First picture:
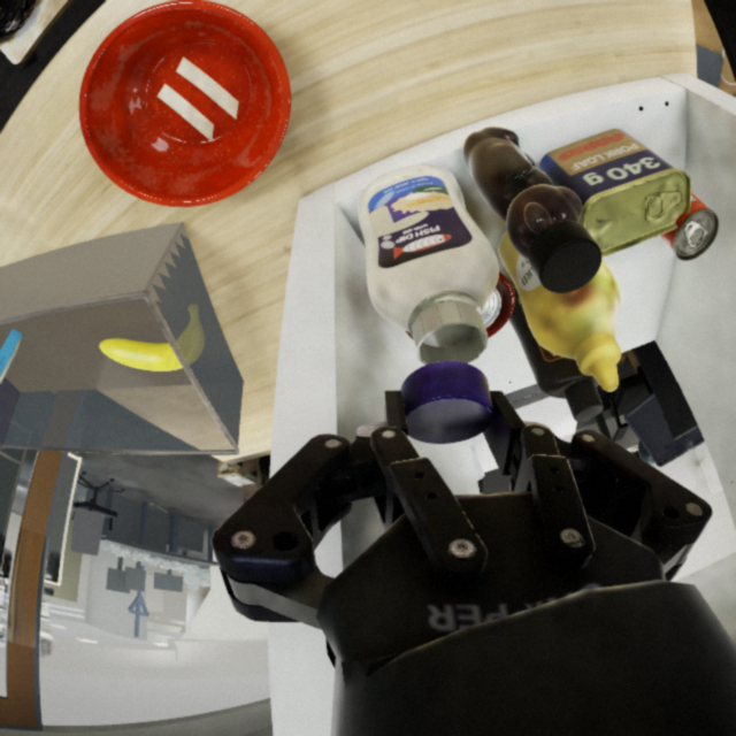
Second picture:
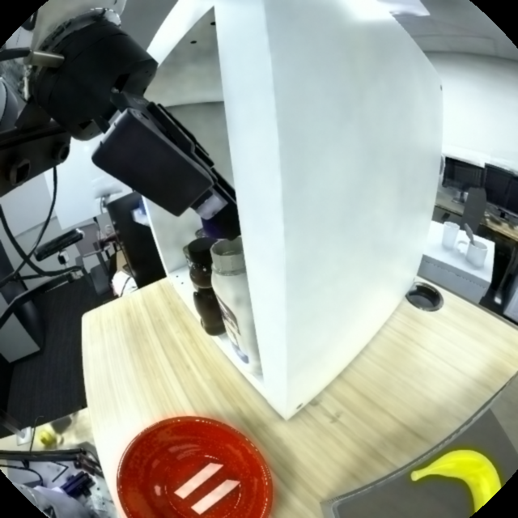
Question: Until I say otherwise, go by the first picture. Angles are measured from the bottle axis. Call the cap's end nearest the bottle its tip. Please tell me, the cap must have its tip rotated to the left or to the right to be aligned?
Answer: To the left.

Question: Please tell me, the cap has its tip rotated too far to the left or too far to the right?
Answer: Too far to the right.

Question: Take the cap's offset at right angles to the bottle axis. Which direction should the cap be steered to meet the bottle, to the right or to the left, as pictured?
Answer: It should be steered to the right.

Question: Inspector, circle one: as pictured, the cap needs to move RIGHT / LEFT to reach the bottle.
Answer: Right

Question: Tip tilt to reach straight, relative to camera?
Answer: 3.6° toward the camera.

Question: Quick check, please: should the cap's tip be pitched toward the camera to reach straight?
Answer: Yes

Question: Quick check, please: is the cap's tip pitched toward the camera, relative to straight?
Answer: No
